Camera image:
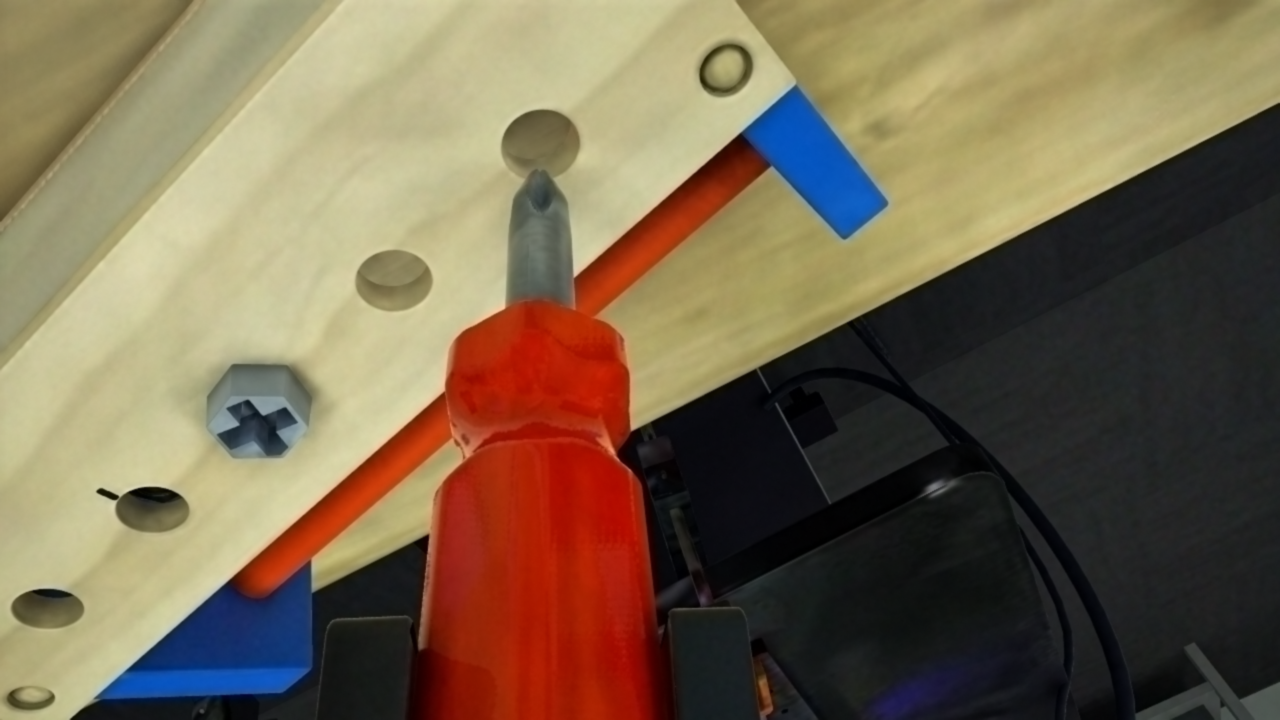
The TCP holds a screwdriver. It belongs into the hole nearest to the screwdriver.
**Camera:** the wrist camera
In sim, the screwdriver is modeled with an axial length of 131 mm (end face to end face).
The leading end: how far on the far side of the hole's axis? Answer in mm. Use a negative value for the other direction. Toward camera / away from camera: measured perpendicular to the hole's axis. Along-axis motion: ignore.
-1.5
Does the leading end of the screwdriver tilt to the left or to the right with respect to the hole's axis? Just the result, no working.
Right
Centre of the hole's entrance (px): [540, 146]
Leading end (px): [539, 178]
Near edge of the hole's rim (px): [529, 112]
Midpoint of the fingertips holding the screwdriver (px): [539, 653]
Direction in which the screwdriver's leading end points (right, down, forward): [-0.08, -0.64, 0.76]
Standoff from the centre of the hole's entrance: 13.6 mm
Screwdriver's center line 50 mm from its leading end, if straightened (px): [598, 353]
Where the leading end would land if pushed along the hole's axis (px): [527, 143]
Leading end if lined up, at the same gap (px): [553, 182]
